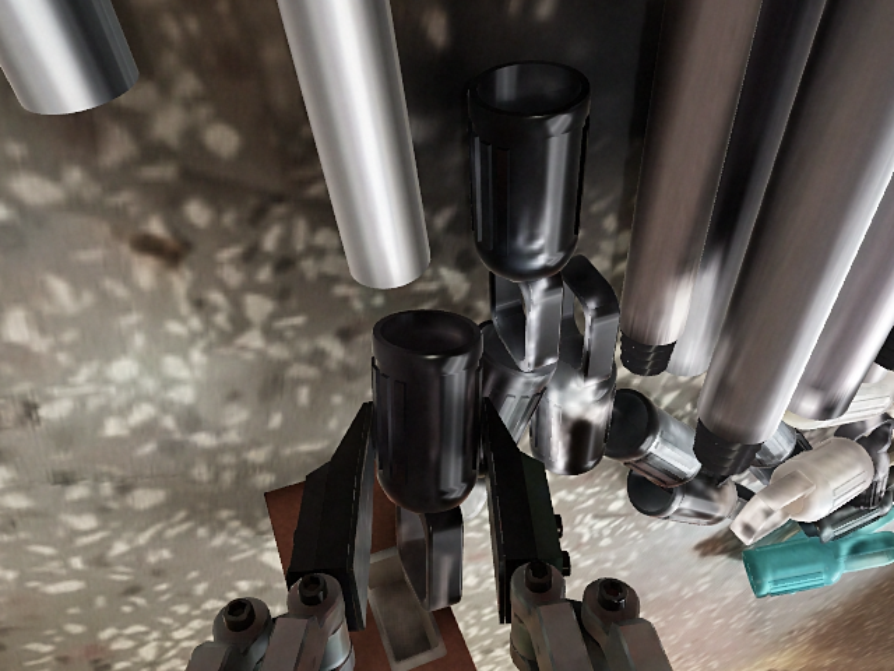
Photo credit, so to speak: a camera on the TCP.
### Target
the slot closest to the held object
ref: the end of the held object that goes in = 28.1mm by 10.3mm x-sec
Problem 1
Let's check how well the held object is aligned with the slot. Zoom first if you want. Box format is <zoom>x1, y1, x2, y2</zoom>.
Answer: <zoom>100, 211, 560, 671</zoom>
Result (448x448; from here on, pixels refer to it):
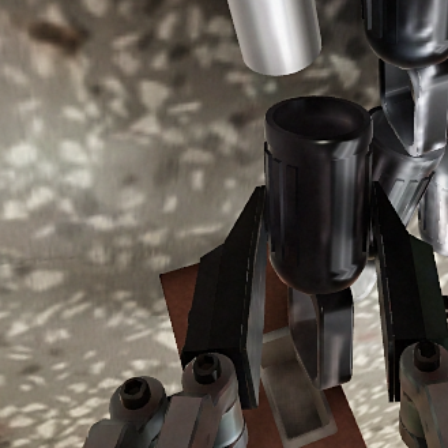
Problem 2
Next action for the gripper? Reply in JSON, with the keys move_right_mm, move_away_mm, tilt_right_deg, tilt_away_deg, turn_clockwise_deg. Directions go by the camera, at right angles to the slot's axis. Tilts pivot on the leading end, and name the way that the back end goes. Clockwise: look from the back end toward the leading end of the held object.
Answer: {"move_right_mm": -8.3, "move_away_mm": -3.1, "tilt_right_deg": -2, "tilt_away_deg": -18, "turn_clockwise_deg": 1}
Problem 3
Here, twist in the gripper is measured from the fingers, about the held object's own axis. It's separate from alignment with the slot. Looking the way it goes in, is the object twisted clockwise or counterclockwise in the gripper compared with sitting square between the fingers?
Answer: It's twisted counterclockwise in the gripper.
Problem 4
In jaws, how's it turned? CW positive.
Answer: -21.4°
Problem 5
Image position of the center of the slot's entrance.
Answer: [291, 383]
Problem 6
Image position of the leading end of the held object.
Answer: [318, 364]
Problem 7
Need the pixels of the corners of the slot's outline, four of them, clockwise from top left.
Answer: [254, 346], [295, 332], [331, 423], [286, 440]
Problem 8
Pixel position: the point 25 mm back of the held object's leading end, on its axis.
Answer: [321, 298]
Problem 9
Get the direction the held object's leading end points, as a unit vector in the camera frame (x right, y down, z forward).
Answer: [-0.04, 0.91, 0.42]
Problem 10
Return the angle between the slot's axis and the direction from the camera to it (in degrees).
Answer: 26.7
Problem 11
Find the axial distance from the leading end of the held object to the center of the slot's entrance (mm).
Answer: 4.8
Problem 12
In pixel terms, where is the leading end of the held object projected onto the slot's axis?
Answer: [291, 375]
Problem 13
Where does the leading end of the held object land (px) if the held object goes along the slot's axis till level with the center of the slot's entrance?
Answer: [318, 372]
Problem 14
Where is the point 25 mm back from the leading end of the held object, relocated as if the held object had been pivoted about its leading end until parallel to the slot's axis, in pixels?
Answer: [319, 320]
